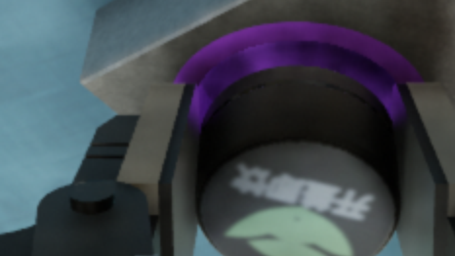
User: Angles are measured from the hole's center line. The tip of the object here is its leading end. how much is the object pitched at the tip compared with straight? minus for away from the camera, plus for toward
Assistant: -9°
